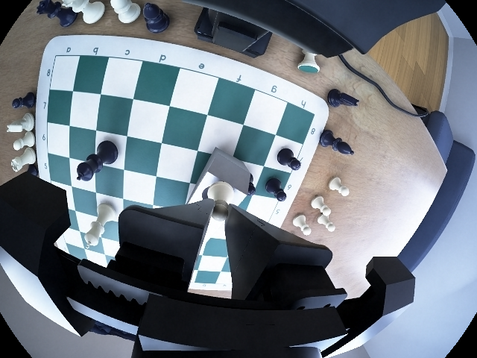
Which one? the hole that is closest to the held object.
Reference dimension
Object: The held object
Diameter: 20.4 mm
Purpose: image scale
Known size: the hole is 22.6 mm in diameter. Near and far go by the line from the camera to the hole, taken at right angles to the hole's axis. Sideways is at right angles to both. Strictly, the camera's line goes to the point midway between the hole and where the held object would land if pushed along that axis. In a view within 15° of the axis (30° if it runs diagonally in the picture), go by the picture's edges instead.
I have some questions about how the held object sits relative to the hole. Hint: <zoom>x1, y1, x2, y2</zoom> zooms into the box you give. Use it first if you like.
<zoom>180, 140, 280, 240</zoom>
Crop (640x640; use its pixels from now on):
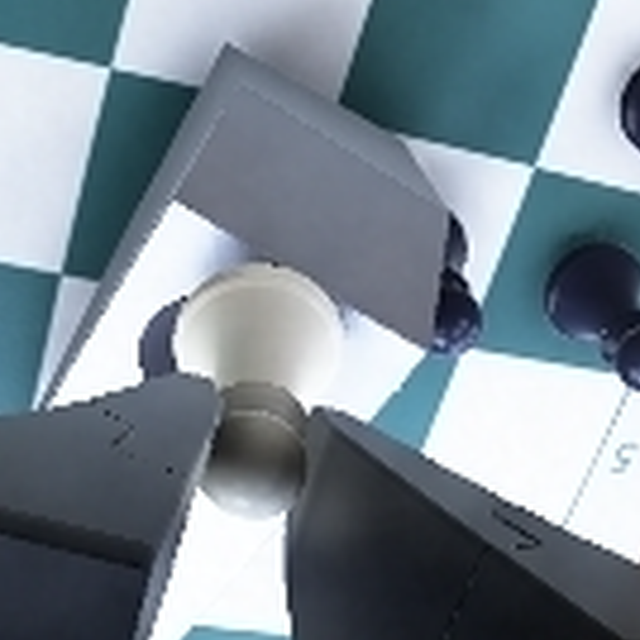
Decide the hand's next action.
Tilt the held object's back end 9 degrees left and 6 degrees to the far side, pivoting on its leading end. Shift the held object 2.9 mm left and 9.6 mm to the far side. Then slide it straight in.
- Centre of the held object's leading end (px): [259, 333]
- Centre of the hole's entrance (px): [221, 367]
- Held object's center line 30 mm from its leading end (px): [251, 486]
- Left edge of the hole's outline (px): [140, 336]
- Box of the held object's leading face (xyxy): [176, 260, 341, 401]
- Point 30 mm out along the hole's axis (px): [160, 524]
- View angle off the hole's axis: 39 degrees
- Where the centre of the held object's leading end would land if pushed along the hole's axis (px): [264, 319]
